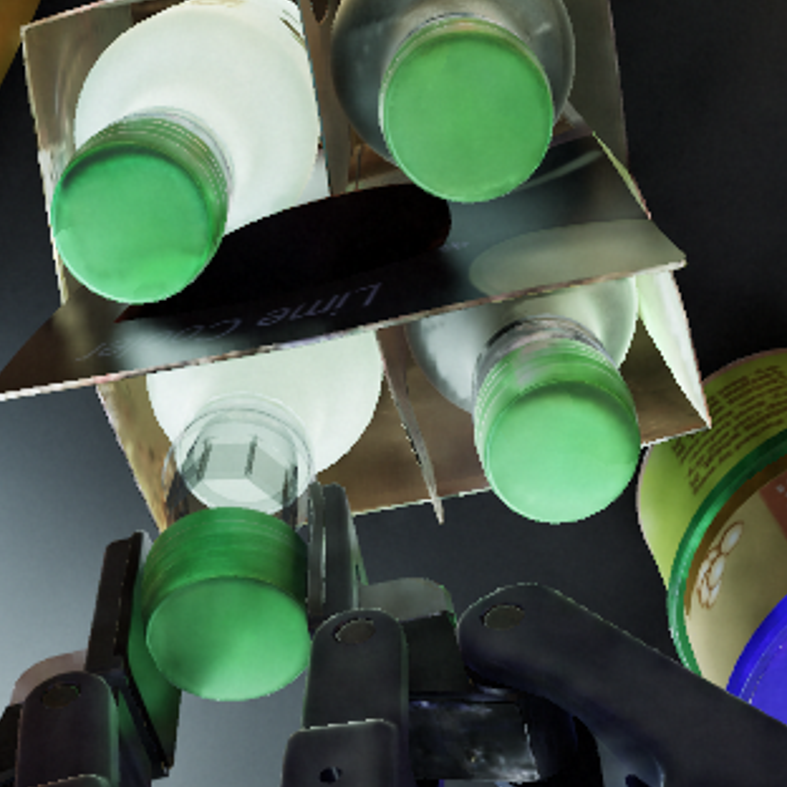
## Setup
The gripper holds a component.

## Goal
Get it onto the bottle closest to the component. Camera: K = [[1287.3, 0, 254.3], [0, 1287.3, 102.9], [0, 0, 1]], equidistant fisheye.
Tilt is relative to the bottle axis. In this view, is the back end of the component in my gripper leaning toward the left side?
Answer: No

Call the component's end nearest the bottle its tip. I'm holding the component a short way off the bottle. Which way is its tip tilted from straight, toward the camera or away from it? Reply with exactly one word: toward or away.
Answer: toward

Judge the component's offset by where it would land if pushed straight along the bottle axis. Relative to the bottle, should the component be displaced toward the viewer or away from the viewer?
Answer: Toward the viewer

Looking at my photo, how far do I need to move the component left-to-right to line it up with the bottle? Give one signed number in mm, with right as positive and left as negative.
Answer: -1.3 mm

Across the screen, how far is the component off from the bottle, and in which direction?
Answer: 1.3 mm to the right

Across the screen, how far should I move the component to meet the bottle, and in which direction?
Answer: 1.3 mm to the left
